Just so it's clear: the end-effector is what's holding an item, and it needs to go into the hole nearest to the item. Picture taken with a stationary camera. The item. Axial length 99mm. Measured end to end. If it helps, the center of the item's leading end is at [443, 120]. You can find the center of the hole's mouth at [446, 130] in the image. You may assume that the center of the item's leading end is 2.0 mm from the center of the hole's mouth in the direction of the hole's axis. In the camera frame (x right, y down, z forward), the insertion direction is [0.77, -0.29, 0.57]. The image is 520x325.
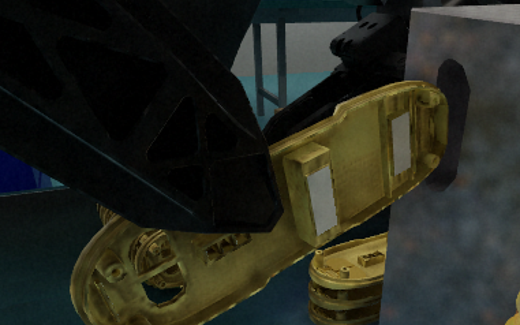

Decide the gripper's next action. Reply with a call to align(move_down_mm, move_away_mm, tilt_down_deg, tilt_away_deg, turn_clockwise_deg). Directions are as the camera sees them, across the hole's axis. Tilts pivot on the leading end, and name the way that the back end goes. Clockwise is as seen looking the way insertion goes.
align(2.9, 1.2, -11, -4, 0)

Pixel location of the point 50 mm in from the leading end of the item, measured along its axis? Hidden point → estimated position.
[297, 201]

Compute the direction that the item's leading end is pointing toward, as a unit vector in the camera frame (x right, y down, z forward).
[0.75, -0.48, 0.46]

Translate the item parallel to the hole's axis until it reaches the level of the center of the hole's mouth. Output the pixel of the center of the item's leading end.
[447, 119]
